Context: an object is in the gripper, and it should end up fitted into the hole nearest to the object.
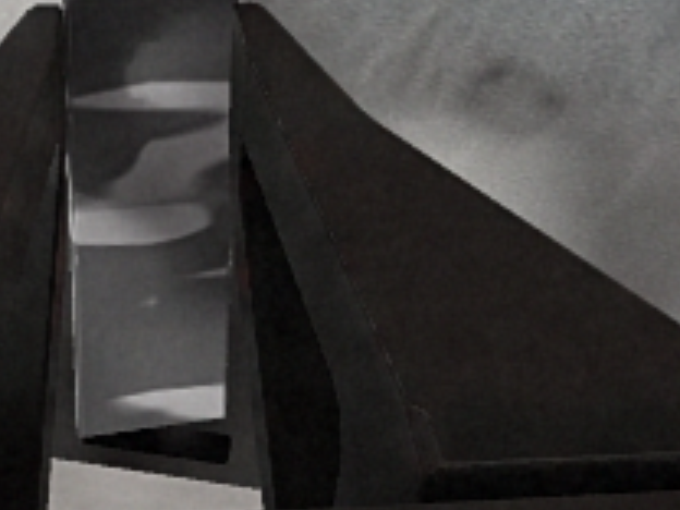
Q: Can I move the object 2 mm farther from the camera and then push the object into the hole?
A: No. That move goes the wrong way. Tilt the object's back end 10° closer to the camera, pivoting on its leading end. Turn it 19° clockwise, as seen from its back end. Shift the object 2 mm closer to the camera. Then slide it straight in.
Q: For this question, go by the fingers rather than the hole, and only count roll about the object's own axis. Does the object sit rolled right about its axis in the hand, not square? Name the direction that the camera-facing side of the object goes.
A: yes
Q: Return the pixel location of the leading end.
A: (151, 419)
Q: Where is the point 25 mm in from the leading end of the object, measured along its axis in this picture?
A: (151, 259)
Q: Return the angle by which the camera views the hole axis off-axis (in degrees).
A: 33
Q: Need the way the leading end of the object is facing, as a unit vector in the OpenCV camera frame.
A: [-0.05, 0.85, 0.53]
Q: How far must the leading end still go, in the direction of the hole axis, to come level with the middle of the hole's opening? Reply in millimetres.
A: 2 mm
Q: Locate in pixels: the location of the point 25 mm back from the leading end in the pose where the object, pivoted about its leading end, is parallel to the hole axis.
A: (155, 289)
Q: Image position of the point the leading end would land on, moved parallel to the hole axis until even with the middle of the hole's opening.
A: (151, 427)
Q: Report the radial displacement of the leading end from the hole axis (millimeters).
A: 2
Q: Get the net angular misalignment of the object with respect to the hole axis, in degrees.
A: 11
